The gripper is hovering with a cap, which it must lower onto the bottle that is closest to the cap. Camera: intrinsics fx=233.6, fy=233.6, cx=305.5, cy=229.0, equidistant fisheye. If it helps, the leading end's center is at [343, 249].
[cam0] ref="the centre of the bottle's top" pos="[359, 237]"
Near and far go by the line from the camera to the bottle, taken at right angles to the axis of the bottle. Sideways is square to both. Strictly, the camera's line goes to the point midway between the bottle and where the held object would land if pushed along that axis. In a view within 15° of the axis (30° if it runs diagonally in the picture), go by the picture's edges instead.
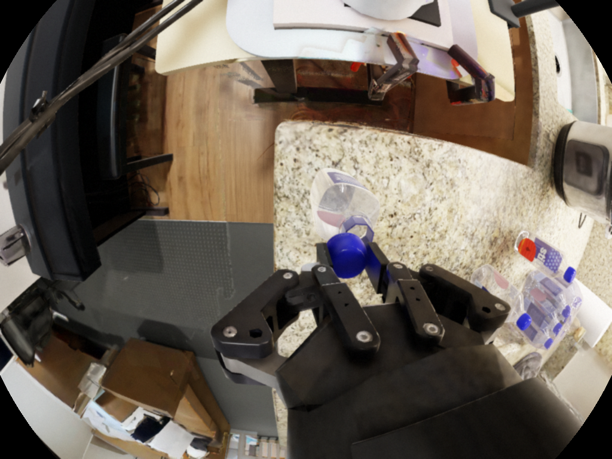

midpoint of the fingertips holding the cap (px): [345, 255]
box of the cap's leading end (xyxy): [324, 231, 363, 265]
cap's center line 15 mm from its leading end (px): [347, 260]
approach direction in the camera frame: [-0.02, -0.38, 0.92]
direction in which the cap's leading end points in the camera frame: [-0.02, -0.46, 0.89]
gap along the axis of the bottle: 14.2 mm
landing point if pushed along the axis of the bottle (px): [341, 241]
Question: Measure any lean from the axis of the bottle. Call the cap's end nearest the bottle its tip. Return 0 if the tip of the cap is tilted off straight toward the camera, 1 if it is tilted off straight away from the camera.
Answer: 0
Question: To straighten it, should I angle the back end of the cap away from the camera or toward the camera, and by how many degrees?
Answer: Toward the camera, 4 degrees
